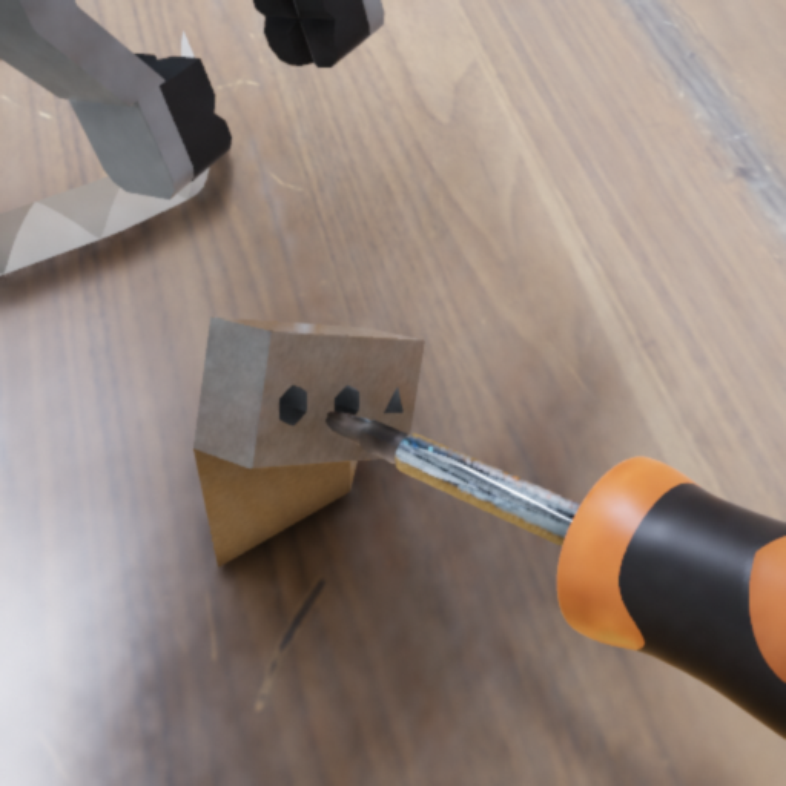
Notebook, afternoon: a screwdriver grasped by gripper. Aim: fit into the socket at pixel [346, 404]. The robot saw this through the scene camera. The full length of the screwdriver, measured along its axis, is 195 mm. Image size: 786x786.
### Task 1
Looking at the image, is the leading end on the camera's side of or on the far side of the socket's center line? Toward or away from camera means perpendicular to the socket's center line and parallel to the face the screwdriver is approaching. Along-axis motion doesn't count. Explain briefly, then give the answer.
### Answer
Leading end at (329, 417), socket at (346, 404)
Gap along the axis ≈ 4.3 mm
Pushed straight in, it lands at (315, 412)
Its miss has a component of 27.9 px towards the camera
Scale that way ≈ 2.95 px/mm
Offset = 27.9 / 2.95 = 9.5 mm
=> camera's side
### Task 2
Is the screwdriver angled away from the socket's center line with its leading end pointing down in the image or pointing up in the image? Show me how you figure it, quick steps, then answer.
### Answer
Leading end at (329, 417)
50 mm back along its center line: (505, 495)
If it were straight, that would be at (518, 472)
The difference has a component of 24.7 px down in the image
At about 5.3 px/mm, that's 24.7 / 5.3 = 4.7 mm
Its back end leans asin(4.7 / 50) = 5° that way, so its leading end points up in the image
=> up
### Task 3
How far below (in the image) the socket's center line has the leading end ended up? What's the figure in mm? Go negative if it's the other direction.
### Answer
3.7
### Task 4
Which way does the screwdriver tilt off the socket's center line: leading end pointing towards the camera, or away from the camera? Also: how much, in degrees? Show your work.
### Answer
If it were straight, the screwdriver would be seen about 49° from end-on
It's seen about 47° from end-on
Its back end leans 49 - 47 = 2° towards the camera, so its leading end points away from the camera
=> 2° away
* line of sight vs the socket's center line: 49°
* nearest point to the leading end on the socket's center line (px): (360, 408)
